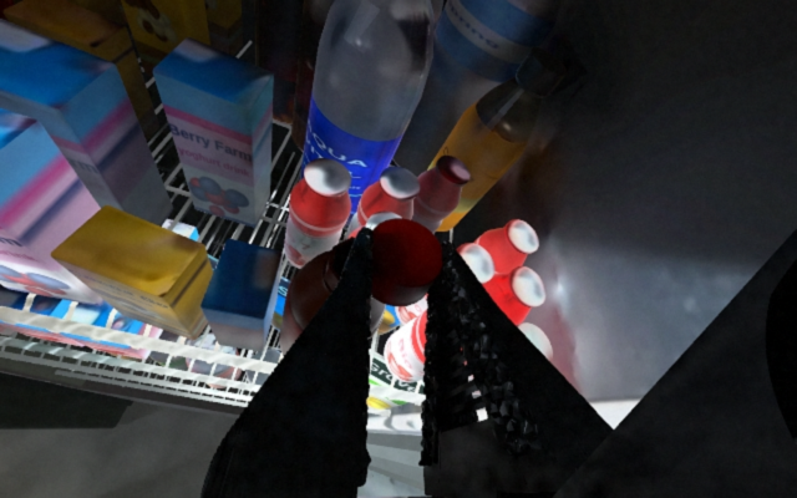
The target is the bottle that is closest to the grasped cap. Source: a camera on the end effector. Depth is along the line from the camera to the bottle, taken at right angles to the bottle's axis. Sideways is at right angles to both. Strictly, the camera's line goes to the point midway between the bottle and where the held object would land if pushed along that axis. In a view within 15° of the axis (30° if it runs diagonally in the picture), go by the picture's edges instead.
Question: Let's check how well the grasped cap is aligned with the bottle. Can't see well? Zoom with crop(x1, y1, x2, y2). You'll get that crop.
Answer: crop(300, 210, 480, 390)
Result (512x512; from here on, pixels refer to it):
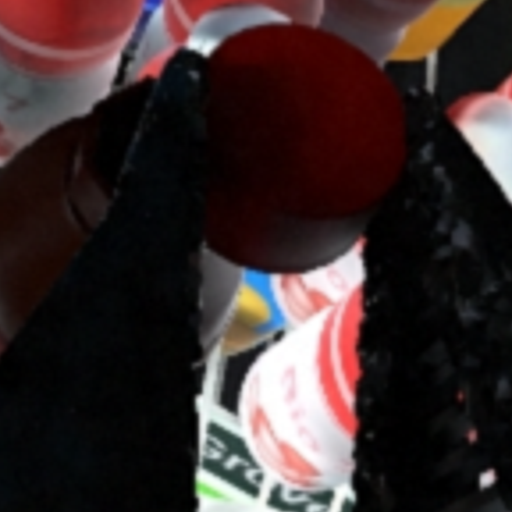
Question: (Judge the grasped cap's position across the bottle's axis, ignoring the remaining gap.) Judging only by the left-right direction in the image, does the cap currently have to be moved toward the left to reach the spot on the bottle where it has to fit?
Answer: Yes
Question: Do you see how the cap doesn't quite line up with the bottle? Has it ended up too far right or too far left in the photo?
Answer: It's ended up too far right.
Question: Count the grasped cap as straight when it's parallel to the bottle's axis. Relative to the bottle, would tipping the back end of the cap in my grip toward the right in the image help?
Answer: Yes
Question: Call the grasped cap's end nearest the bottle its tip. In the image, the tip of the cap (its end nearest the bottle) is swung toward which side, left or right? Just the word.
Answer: right
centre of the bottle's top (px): (168, 149)
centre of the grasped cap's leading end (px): (272, 169)
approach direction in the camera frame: [-0.36, 0.47, 0.81]
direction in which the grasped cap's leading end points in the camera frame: [-0.28, 0.51, 0.81]
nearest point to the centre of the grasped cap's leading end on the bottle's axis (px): (177, 135)
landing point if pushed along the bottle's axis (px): (261, 183)
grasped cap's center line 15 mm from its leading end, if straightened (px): (313, 120)
